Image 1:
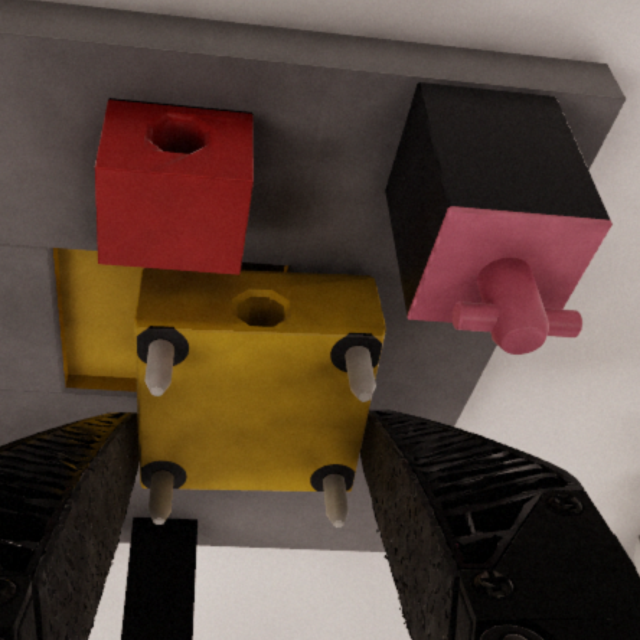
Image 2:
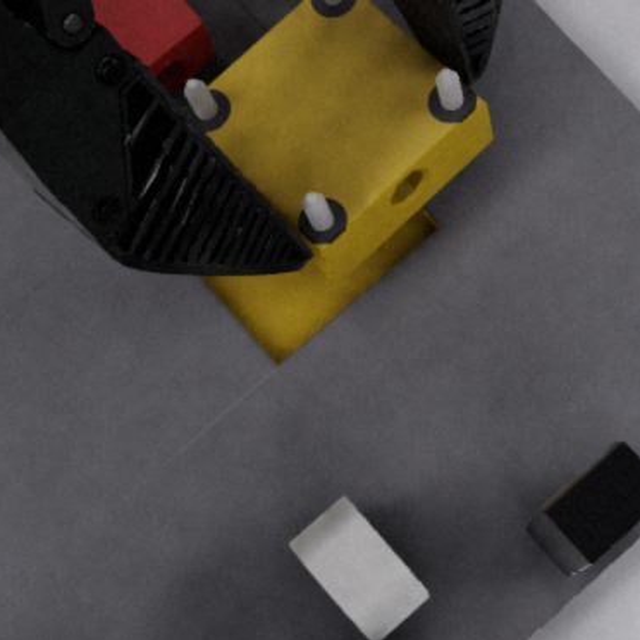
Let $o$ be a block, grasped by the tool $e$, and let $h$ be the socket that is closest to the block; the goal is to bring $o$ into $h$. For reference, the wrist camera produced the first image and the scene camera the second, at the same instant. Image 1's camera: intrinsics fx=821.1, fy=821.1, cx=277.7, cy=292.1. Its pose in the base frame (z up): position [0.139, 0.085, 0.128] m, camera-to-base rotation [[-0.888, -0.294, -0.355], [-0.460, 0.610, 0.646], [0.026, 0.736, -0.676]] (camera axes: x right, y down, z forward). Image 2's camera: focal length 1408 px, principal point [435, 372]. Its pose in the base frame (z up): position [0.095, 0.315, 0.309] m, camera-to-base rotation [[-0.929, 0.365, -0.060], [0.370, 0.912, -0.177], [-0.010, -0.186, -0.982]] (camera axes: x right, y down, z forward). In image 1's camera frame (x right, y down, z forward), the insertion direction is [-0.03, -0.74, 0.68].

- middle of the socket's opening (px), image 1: [167, 335]
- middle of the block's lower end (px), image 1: [252, 353]
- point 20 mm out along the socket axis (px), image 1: [161, 411]
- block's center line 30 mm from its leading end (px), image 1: [255, 462]
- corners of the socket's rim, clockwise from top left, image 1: [48, 248], [291, 267], [263, 403], [62, 392]
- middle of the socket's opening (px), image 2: [289, 216]
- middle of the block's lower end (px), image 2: [345, 147]
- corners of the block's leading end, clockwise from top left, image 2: [200, 153], [351, 16], [493, 142], [338, 287]
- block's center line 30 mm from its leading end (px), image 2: [317, 79]
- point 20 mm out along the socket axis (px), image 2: [279, 187]
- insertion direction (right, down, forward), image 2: [0.01, 0.19, 0.98]
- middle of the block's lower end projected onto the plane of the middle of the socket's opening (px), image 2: [347, 156]
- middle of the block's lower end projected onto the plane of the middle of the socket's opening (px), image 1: [252, 334]
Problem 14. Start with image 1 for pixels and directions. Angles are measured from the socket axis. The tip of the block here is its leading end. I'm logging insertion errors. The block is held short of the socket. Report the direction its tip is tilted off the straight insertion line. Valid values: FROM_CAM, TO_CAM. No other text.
FROM_CAM
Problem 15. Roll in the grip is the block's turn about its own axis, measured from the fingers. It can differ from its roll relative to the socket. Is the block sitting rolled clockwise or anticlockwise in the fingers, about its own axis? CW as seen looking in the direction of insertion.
clockwise
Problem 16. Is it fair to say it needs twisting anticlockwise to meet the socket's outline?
No
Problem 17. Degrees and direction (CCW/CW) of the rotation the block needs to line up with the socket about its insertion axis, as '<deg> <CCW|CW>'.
3 CW
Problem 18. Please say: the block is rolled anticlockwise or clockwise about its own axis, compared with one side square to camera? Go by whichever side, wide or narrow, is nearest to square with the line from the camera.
clockwise
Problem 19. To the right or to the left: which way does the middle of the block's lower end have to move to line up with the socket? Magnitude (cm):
left, 1.85 cm
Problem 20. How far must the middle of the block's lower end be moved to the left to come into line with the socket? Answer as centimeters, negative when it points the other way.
1.85
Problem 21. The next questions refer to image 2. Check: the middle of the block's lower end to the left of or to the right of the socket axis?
right
